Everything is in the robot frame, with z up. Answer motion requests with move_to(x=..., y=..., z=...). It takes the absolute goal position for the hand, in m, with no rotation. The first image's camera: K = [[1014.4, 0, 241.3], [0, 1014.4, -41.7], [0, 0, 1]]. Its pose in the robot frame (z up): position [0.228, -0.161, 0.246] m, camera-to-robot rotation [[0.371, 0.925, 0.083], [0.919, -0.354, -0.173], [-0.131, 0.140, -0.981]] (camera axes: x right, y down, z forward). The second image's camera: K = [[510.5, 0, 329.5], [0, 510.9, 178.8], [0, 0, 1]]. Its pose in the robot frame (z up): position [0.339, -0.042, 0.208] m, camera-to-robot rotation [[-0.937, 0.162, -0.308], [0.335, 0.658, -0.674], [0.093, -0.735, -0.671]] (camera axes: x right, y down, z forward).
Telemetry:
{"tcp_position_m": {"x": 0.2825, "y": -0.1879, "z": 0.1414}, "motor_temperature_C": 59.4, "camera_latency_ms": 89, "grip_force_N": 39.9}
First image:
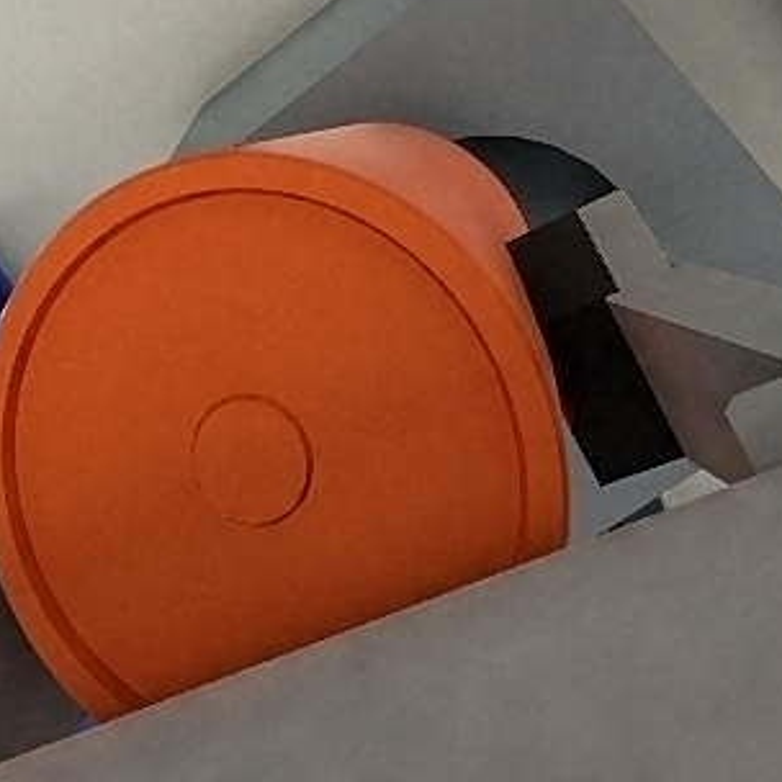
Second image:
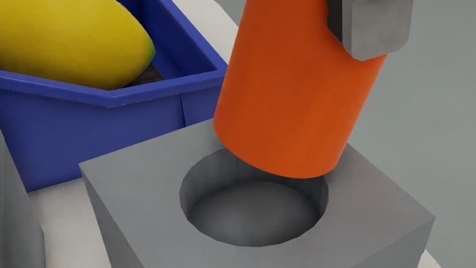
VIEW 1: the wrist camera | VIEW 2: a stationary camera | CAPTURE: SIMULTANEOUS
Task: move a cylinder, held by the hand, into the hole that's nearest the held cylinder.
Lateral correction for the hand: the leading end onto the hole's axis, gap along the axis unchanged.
move_to(x=0.2945, y=-0.1723, z=0.1414)
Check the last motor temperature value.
59.4 C
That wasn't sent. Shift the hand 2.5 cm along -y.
move_to(x=0.2825, y=-0.2129, z=0.1414)
